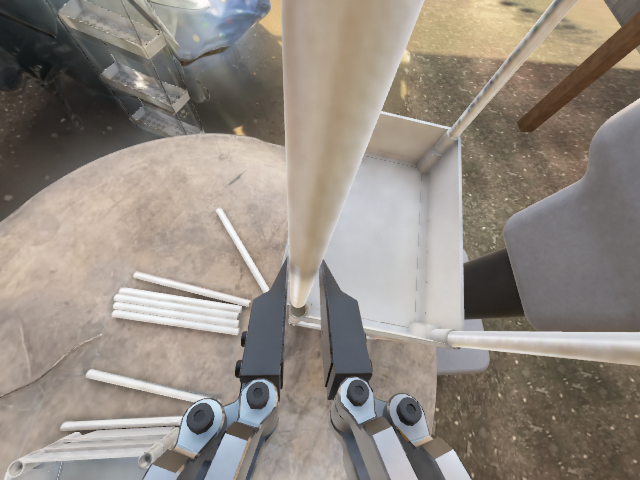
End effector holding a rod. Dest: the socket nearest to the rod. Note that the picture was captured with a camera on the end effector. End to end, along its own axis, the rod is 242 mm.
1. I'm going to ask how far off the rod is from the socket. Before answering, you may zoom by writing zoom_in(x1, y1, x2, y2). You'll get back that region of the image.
zoom_in(250, 240, 350, 340)
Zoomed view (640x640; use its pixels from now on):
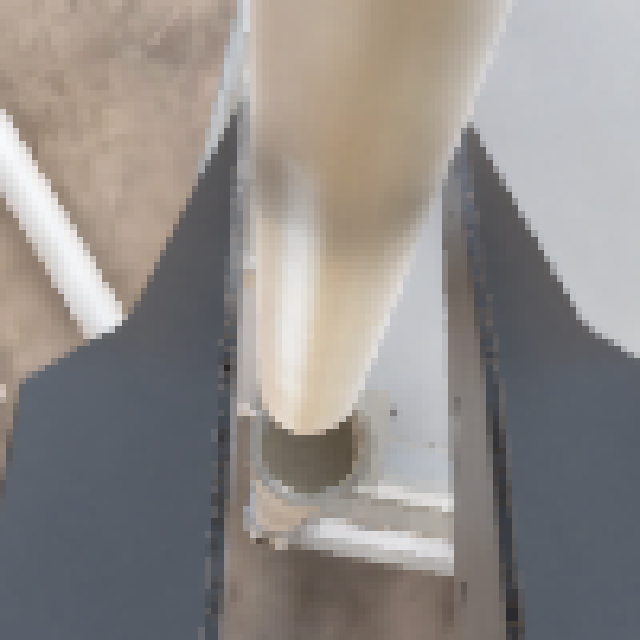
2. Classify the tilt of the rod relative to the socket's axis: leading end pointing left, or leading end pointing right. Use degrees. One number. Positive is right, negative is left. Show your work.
Leading end at (310, 382)
50 mm back along its center line: (320, 320)
If it were straight, that would be at (326, 334)
The difference has a component of 5.7 px left
At about 8.87 px/mm, that's 5.7 / 8.87 = 0.6 mm
Its tail end leans asin(0.6 / 50) = 1° that way, so its leading end points right
Final answer: 1
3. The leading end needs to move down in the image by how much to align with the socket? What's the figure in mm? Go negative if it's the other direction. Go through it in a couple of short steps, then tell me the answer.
Leading end at (310, 382), socket at (312, 442)
Gap along the axis ≈ 9.7 mm
Pushed straight in, it lands at (307, 389)
Its miss has a component of 52.9 px up in the image
Scale that way ≈ 7.03 px/mm
Offset = 52.9 / 7.03 = 7.5 mm
Final answer: 7.5
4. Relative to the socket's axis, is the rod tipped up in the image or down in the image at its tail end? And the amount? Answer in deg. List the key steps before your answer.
Leading end at (310, 382)
50 mm back along its center line: (320, 320)
If it were straight, that would be at (326, 334)
The difference has a component of 13.7 px up in the image
At about 8.95 px/mm, that's 13.7 / 8.95 = 1.5 mm
Its tail end leans asin(1.5 / 50) = 2° that way, so its leading end points down in the image
Final answer: Up, 2°
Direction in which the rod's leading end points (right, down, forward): [-0.10, 0.36, 0.93]
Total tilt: 2°
